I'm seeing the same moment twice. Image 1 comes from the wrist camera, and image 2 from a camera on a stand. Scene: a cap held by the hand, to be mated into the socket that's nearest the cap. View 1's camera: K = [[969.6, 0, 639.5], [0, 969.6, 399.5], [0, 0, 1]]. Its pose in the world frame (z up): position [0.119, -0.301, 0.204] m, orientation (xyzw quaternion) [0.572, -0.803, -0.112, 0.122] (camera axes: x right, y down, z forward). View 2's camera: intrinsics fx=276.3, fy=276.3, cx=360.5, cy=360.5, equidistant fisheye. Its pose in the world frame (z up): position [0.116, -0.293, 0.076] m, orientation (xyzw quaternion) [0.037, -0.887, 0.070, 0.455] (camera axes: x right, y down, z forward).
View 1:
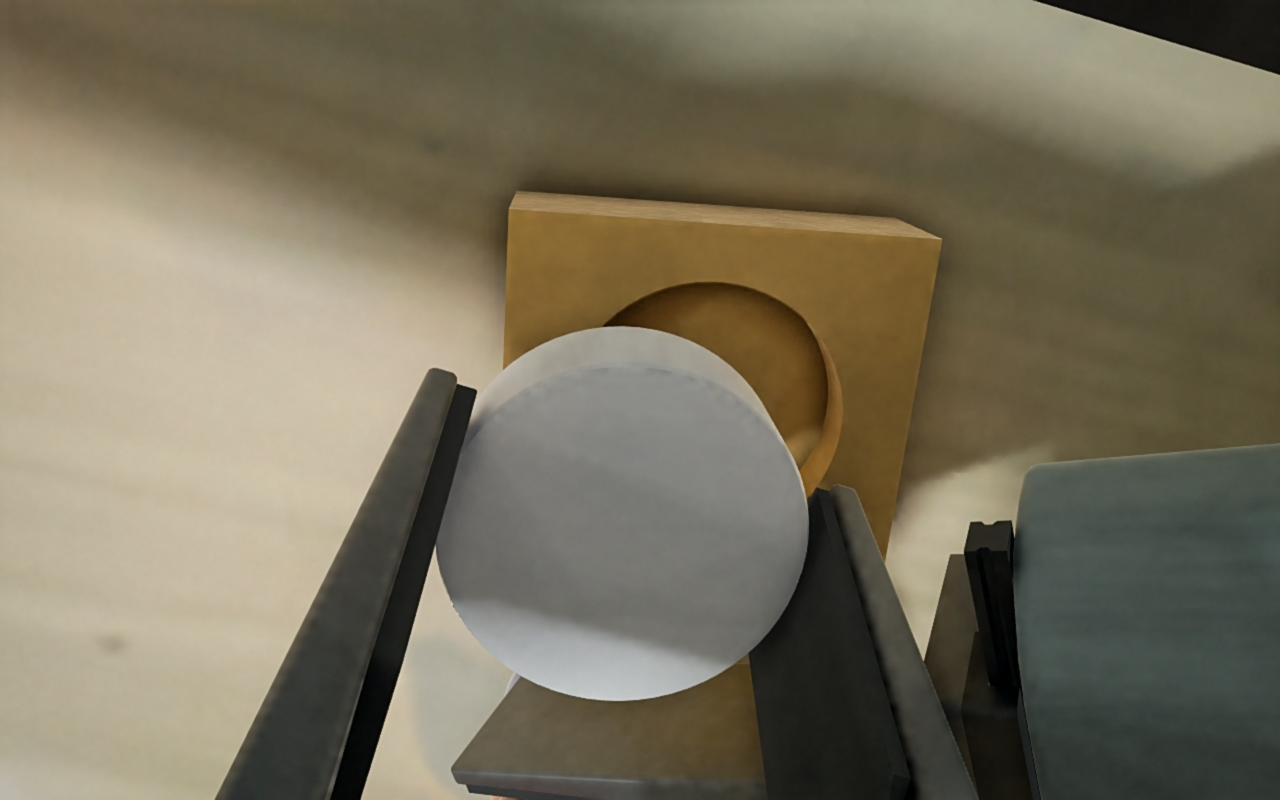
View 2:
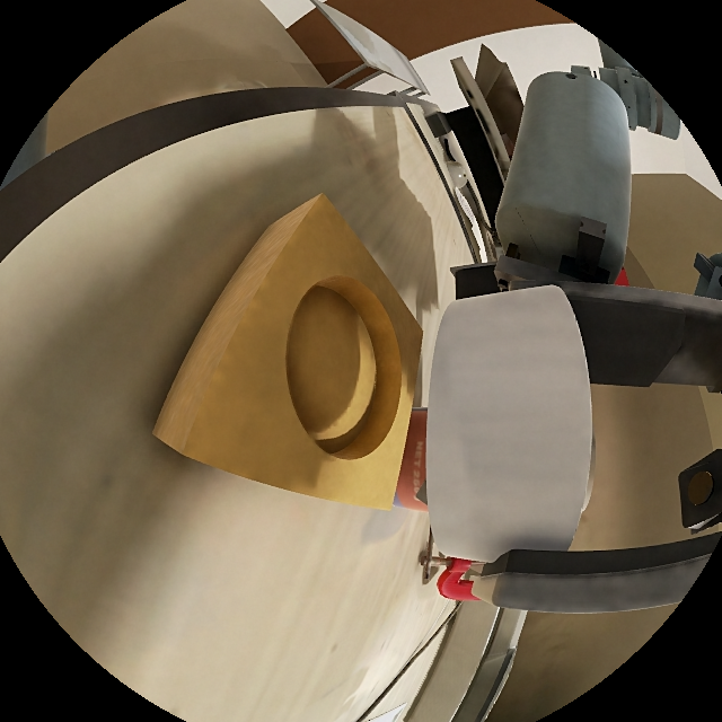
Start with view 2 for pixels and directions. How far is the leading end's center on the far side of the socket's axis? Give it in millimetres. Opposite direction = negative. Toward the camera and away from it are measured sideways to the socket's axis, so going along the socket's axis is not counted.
-8.3
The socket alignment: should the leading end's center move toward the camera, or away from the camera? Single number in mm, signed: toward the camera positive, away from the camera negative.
-8.3
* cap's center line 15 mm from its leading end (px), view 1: x=623, y=529
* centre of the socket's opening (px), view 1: x=703, y=420
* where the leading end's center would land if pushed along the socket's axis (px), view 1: x=610, y=413
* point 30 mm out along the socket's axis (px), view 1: x=727, y=482
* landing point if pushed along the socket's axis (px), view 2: x=342, y=424
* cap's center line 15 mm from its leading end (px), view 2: x=545, y=426
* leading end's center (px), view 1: x=618, y=487
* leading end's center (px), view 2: x=473, y=428
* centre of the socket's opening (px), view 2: x=358, y=366
